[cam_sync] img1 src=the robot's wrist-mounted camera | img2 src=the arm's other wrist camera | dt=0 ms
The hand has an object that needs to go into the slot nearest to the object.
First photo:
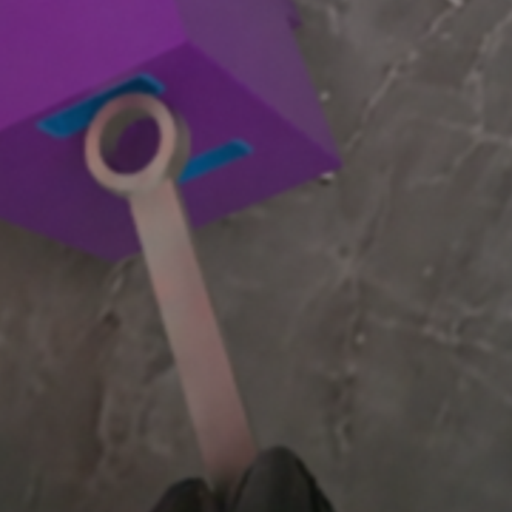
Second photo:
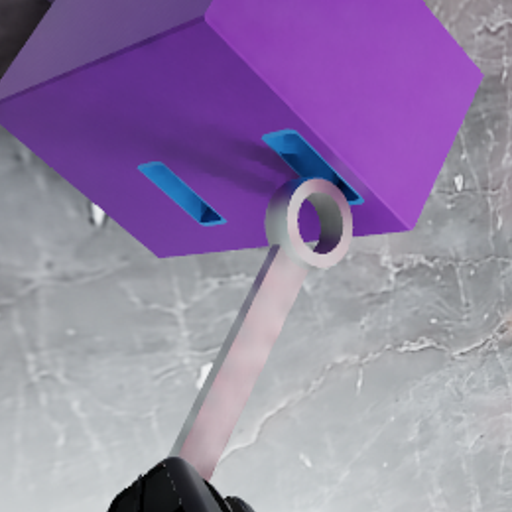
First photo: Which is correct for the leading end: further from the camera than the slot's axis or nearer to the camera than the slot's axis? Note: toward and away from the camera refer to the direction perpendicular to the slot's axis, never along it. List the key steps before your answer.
The first photo: leading end at (123, 100), slot at (101, 106)
The second photo: leading end at (327, 187), slot at (313, 169)
Let g be the gap along the axis, d the offset away from the first photo's camera, and s the offset to the right in the first photo
s ≈ 3.9 mm
In the first photo it looks -0.1 mm out along the axis: 0.91 g + 0.42 d = -0.1
In the second photo it looks 3.7 mm across the axis (right is positive): -0.81 d + 0.59 s = 3.7
Solving: g = 0.7 mm, d = -1.7 mm
=> Nearer

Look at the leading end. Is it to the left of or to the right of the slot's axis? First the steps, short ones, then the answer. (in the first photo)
Leading end at (123, 100), slot at (101, 106)
Gap along the axis ≈ 0.7 mm
Pushed straight in, it lands at (122, 96)
Its miss has a component of 23.7 px to the right
Scale that way ≈ 6.0 px/mm
Offset = 23.7 / 6.0 = 4.0 mm
=> Right

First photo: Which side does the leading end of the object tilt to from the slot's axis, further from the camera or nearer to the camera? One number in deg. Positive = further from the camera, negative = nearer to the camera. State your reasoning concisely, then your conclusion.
Leading end at (123, 100)
50 mm back along its center line: (216, 403)
If it were straight, that would be at (211, 405)
The difference has a component of 0.8 px nearer to the camera
At about 1.35 px/mm, that's 0.8 / 1.35 = 0.6 mm
Its tail end leans asin(0.6 / 50) = 1° that way, so its leading end points further from the camera
=> +1

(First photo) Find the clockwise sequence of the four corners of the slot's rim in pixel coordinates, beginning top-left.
(40, 123), (140, 75), (161, 90), (64, 136)

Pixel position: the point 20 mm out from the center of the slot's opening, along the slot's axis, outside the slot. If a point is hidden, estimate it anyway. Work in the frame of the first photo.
(131, 218)

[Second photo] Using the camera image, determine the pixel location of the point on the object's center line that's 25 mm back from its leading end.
(272, 300)

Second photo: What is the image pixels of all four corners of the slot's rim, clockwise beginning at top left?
(264, 139), (295, 132), (361, 199), (330, 204)

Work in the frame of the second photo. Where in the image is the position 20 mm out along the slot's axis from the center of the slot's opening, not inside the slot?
(267, 258)

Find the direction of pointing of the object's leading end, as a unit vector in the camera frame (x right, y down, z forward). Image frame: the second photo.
[0.43, -0.83, 0.37]

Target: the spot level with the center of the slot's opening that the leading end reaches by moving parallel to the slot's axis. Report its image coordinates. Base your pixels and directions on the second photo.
(328, 184)
